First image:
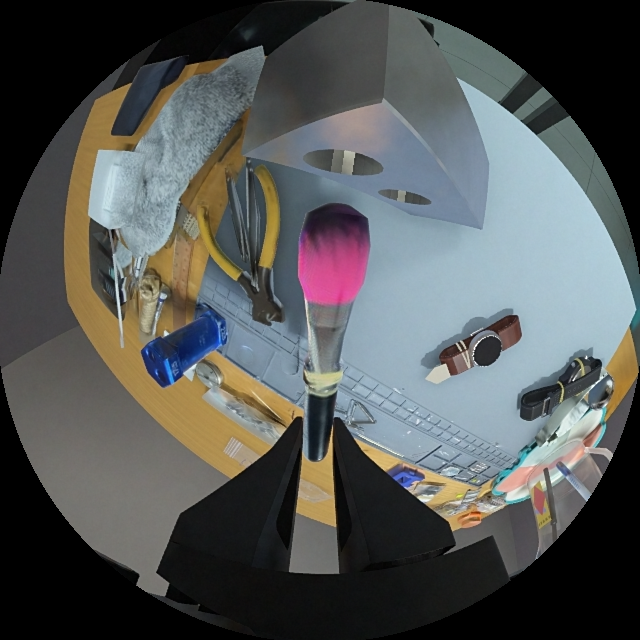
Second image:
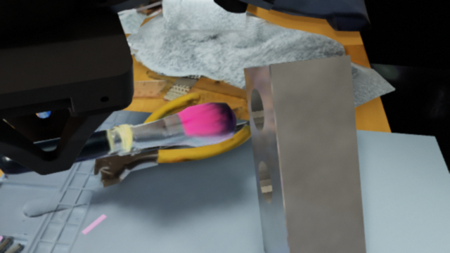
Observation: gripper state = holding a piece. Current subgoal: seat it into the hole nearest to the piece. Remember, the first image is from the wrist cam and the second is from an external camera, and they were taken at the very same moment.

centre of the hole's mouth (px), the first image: (343, 164)
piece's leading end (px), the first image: (337, 204)
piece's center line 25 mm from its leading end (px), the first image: (331, 279)
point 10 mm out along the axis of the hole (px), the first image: (338, 194)
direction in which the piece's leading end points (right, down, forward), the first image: [0.07, -0.92, -0.37]
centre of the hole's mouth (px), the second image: (257, 110)
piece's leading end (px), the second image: (234, 118)
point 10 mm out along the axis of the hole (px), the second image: (239, 112)
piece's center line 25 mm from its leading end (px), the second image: (190, 127)
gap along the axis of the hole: 12.7 mm
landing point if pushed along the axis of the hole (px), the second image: (256, 115)
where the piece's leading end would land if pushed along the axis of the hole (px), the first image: (343, 168)

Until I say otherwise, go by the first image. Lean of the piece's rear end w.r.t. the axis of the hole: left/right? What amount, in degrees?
4° right

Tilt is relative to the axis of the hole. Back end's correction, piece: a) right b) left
b

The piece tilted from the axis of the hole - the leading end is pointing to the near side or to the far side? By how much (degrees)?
1° to the far side

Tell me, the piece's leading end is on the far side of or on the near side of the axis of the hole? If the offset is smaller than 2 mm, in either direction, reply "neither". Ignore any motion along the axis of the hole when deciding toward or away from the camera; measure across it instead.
far side

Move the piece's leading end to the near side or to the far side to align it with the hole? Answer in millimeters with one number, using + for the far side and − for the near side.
-4.6

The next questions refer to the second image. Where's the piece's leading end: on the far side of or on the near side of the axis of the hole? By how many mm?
3.5 mm to the far side

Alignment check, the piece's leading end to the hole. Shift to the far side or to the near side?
near side
